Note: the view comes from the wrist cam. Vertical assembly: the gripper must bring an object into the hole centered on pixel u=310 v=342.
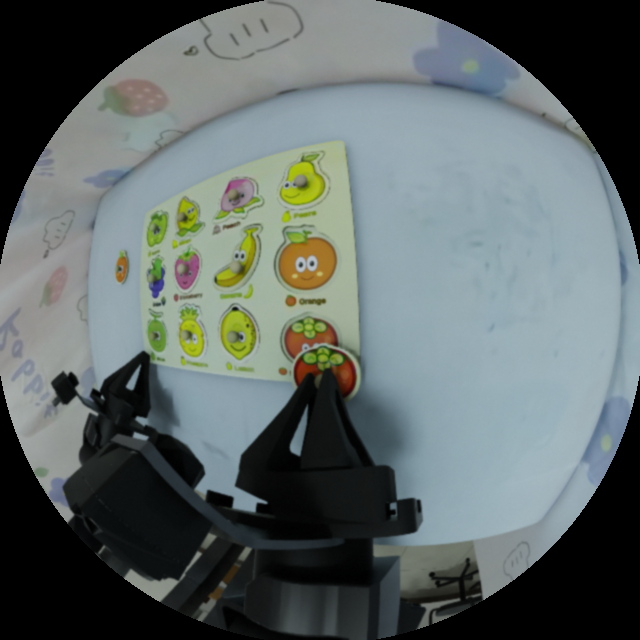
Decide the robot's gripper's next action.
Tilt the object's tail end 4 deg to the right and 6 deg toward the bottom of the picture, pivoting on its leading end. Shift the object 18.2 mm to the left and 20.3 mm toward the top of the picture. Then slide it straight in.
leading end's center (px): (325, 375)
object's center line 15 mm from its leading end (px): (318, 379)
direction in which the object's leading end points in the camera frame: [0.33, 0.03, 0.94]
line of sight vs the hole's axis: 20 deg
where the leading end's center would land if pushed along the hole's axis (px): (331, 366)
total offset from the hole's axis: 27.2 mm
